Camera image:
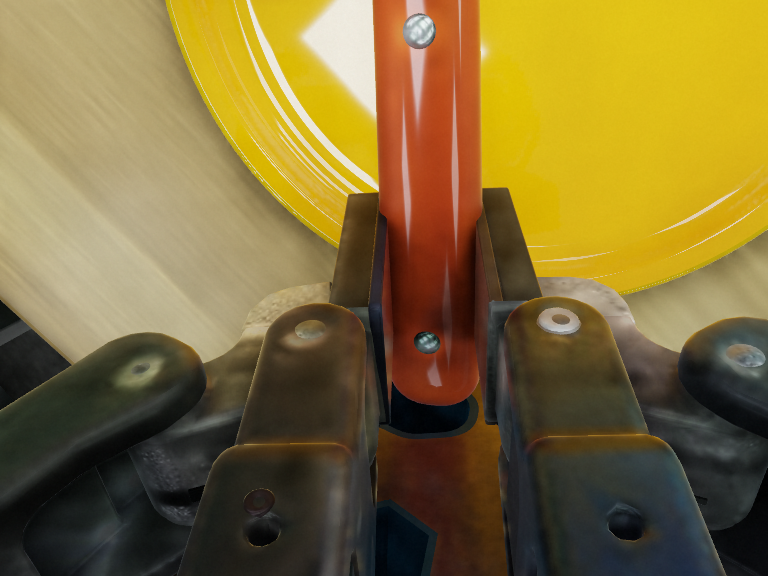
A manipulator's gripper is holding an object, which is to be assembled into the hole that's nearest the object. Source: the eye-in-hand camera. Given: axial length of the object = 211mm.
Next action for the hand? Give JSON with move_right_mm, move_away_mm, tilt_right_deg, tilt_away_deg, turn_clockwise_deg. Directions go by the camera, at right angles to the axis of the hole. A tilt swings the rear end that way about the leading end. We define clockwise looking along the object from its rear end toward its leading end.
{"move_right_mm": -3.4, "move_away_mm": -0.2, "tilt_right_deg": 4, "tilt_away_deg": 0, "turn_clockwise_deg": 0}
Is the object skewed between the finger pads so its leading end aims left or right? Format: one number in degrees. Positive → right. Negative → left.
1
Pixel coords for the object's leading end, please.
[435, 398]
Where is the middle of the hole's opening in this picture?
[417, 404]
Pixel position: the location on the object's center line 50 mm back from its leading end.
[427, 140]
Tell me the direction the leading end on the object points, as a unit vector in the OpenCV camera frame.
[0.06, 0.88, 0.47]
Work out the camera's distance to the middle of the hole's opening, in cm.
12.6 cm
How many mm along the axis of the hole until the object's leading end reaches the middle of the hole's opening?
1.7 mm
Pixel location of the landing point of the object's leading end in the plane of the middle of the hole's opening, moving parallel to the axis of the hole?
[435, 405]
